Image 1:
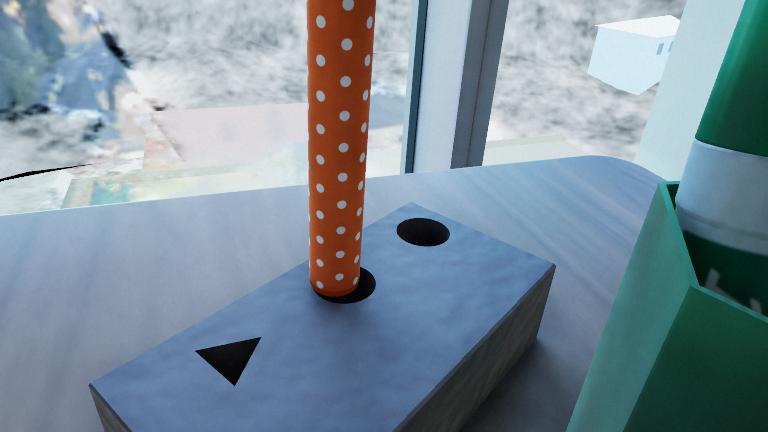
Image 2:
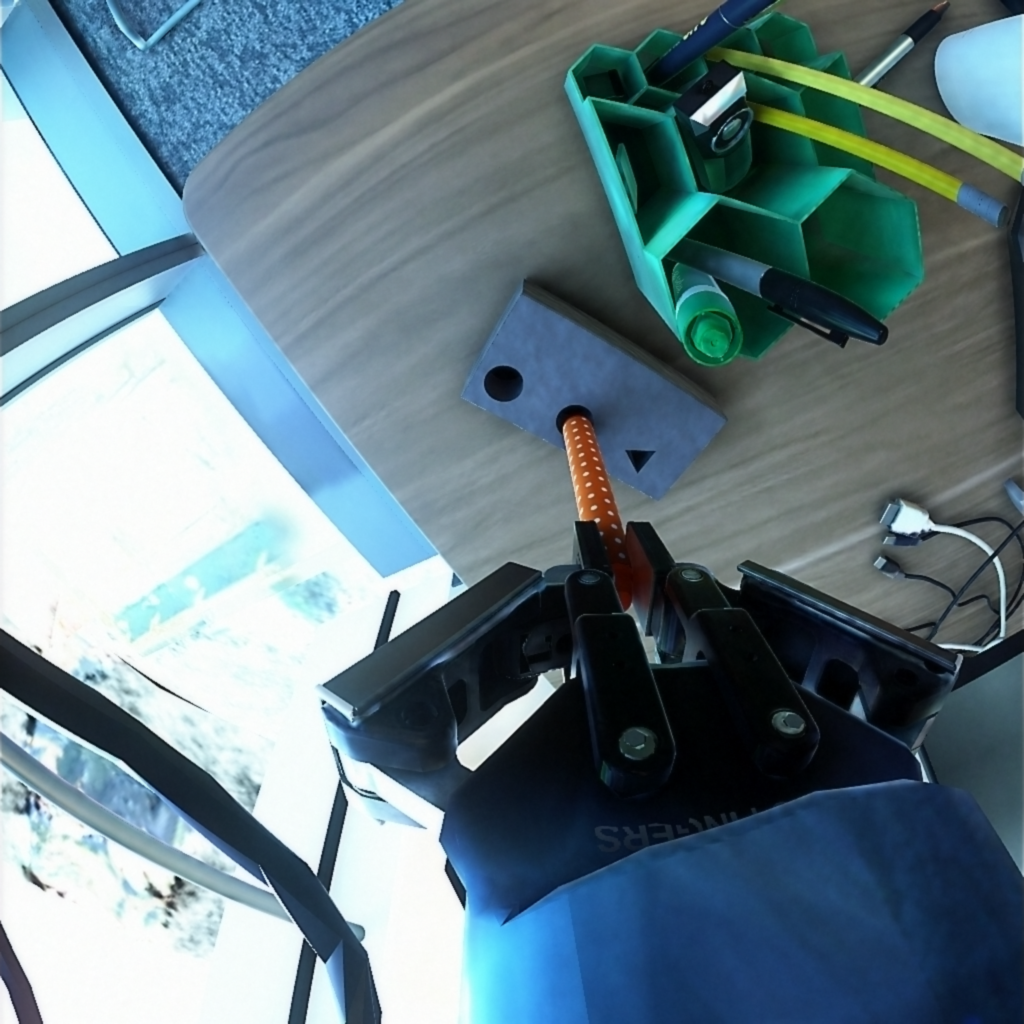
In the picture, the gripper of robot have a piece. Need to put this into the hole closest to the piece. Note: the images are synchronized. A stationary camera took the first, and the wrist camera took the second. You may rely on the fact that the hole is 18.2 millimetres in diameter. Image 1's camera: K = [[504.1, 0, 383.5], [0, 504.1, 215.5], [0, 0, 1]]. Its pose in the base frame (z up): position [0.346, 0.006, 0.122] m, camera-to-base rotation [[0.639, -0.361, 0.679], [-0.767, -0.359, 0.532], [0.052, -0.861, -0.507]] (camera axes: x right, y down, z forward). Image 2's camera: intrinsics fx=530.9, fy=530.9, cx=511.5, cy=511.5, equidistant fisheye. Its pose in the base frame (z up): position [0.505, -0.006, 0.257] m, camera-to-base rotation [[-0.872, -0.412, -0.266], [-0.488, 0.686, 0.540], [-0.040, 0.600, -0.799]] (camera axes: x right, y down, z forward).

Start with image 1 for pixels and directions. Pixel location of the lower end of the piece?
[334, 281]
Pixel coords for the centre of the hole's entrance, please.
[344, 282]
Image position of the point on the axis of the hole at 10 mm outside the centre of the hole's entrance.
[344, 254]
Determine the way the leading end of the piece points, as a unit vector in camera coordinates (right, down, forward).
[-0.07, 0.83, 0.55]
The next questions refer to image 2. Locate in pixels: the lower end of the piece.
[577, 428]
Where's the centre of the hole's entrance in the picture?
[574, 422]
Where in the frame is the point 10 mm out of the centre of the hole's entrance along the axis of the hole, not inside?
[576, 432]
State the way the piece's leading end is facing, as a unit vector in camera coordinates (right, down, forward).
[-0.01, -0.58, 0.82]
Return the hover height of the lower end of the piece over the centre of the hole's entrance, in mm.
1 mm
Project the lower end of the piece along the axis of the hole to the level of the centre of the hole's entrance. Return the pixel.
[577, 427]
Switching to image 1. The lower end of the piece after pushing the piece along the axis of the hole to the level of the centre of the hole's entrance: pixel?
[334, 284]
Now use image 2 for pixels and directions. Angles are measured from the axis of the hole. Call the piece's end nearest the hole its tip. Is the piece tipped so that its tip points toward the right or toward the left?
Its tip points toward the left.
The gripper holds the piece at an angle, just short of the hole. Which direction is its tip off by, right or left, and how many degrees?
Left, 3 degrees
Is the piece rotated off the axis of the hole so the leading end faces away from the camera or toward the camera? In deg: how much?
away, 1°
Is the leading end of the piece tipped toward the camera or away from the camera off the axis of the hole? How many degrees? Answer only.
away, 1°
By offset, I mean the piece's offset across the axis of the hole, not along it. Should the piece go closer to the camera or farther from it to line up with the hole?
Closer
